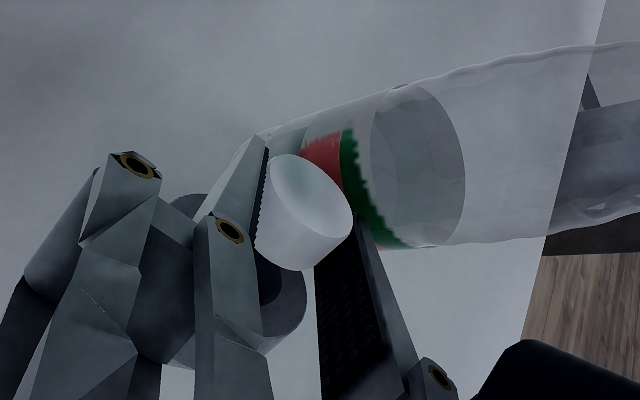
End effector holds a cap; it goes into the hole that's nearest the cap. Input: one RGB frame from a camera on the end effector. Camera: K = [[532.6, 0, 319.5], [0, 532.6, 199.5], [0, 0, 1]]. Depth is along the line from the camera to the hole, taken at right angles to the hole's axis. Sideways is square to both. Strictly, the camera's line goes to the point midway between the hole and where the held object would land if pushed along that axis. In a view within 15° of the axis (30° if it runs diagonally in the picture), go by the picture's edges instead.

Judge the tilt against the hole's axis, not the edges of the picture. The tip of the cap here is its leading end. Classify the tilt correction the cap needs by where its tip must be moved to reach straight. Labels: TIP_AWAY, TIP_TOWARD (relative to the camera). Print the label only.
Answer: TIP_TOWARD
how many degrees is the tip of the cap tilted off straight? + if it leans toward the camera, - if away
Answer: -3.0°
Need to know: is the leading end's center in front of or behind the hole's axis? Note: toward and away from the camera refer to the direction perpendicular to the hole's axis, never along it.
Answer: in front
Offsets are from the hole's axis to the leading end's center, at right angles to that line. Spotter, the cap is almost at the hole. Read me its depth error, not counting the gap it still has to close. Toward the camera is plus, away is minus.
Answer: +2.0 mm
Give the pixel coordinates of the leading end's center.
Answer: [277, 229]
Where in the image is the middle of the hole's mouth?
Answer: [239, 260]
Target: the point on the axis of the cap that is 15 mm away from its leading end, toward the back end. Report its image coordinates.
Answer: [306, 201]
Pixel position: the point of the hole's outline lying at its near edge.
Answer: [213, 285]
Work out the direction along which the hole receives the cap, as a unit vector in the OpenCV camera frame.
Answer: [-0.63, 0.63, 0.45]
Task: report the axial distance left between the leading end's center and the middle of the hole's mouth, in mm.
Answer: 20.9 mm
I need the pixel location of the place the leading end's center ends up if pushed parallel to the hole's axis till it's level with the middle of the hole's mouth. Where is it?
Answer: [240, 266]
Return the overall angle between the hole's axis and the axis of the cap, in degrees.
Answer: 3.1 deg
